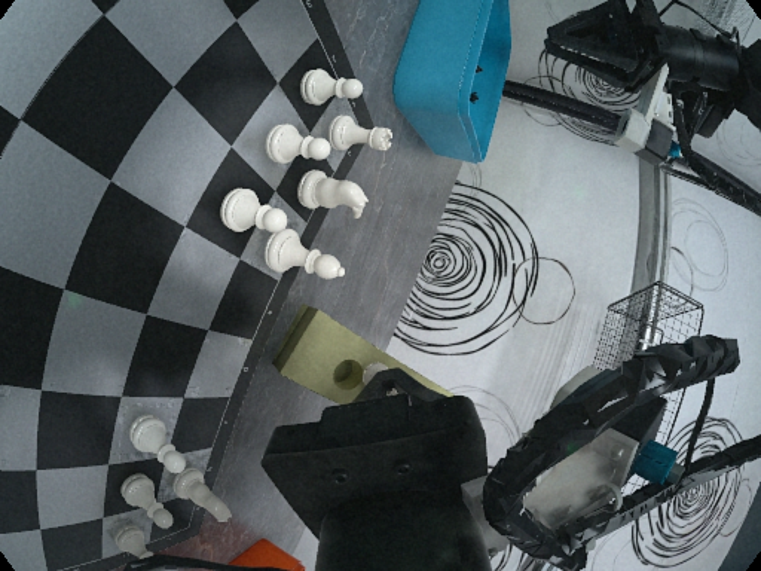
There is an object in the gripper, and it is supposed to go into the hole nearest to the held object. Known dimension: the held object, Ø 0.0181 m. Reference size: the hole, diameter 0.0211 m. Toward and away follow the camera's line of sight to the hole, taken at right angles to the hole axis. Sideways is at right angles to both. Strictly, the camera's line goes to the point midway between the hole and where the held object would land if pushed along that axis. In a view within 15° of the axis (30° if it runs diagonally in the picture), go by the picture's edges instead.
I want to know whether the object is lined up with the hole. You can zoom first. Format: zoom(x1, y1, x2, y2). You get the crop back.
zoom(280, 300, 430, 450)
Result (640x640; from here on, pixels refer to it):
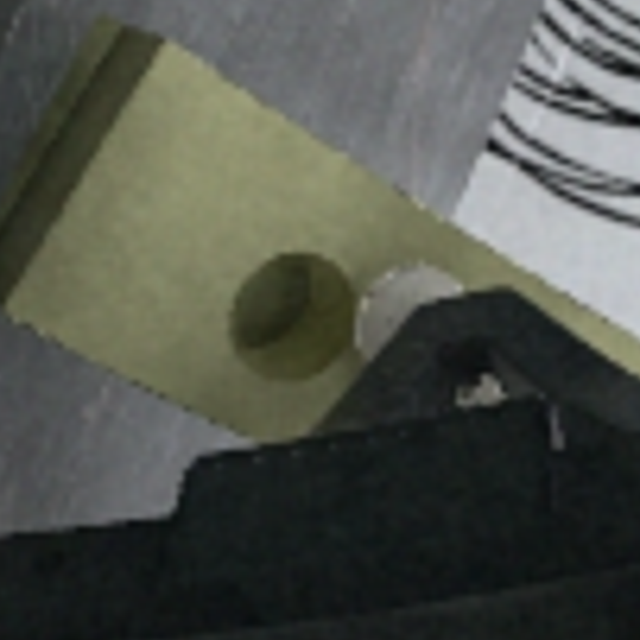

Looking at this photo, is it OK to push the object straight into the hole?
No. Tilt the object's back end 3.6° toward the top of the picture and 3.4° toward the viewer, pivoting on its leading end. Move the object 0.9 cm toward the bottom of the picture and 1.2 cm toward the viewer. Then slide it straight in.
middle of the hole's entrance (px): (294,318)
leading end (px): (403,315)
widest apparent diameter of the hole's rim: 137 px
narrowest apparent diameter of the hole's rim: 120 px
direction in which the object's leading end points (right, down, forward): [-0.50, -0.12, 0.86]
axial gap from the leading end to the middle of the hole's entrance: 0.6 cm
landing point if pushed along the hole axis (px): (383,304)
